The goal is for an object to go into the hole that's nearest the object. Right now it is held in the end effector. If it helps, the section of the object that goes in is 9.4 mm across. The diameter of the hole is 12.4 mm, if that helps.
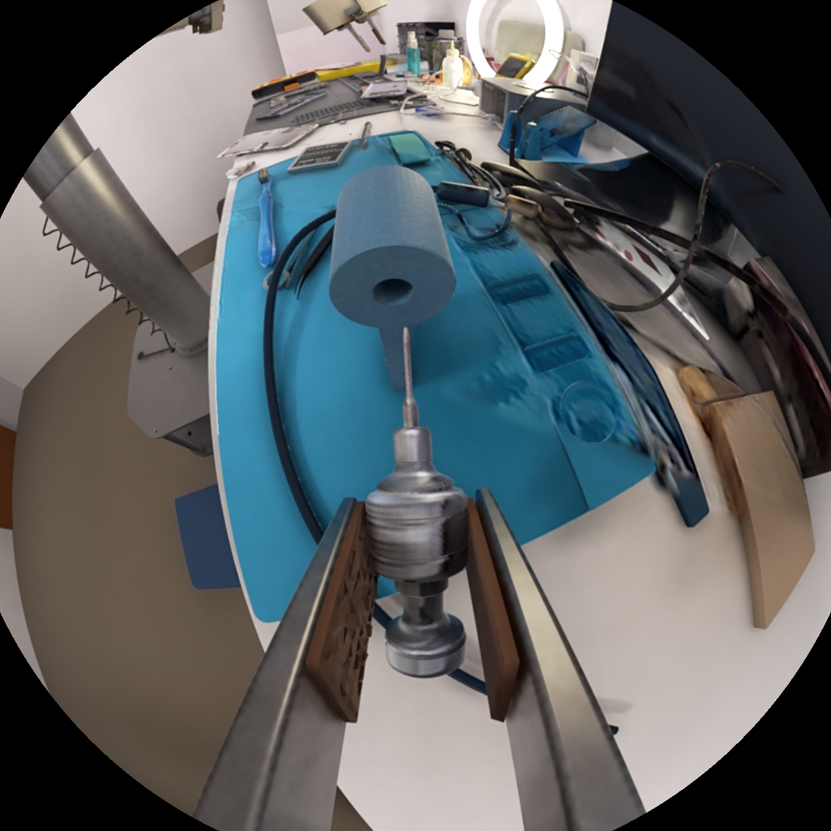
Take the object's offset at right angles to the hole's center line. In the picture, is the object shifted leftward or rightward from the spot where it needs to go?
It's shifted rightward.

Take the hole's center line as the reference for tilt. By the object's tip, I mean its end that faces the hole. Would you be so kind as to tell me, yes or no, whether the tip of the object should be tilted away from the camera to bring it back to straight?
Yes

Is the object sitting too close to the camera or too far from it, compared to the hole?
Too close

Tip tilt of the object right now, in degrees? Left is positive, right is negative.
-2°

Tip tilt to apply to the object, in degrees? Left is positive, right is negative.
+2°
